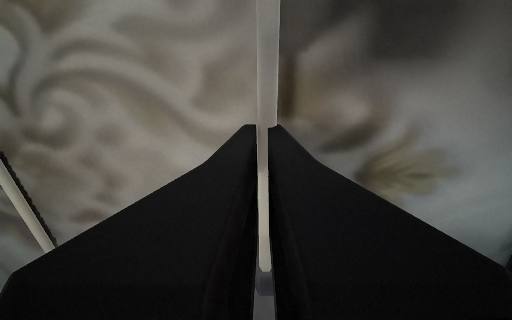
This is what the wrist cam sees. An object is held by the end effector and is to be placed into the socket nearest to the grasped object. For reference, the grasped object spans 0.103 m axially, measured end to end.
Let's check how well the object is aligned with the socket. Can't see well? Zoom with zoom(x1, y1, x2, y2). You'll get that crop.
zoom(200, 200, 320, 320)
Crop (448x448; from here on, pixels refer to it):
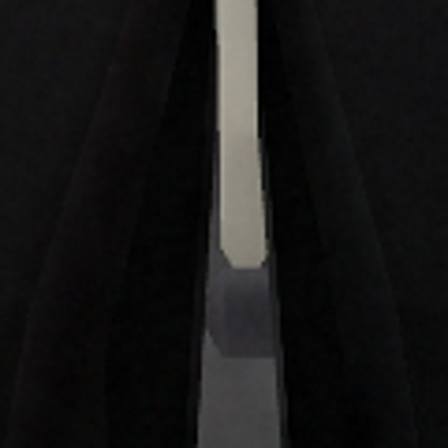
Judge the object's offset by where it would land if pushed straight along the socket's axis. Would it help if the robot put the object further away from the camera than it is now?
No
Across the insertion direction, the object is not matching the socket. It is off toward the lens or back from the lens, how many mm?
Back from the lens, 4.5 mm.
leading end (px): [246, 250]
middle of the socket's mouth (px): [249, 312]
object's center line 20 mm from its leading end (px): [247, 117]
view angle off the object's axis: 29.6 degrees
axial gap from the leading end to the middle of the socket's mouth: 0.22 cm
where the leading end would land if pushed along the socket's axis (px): [246, 263]
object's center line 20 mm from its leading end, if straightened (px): [242, 114]
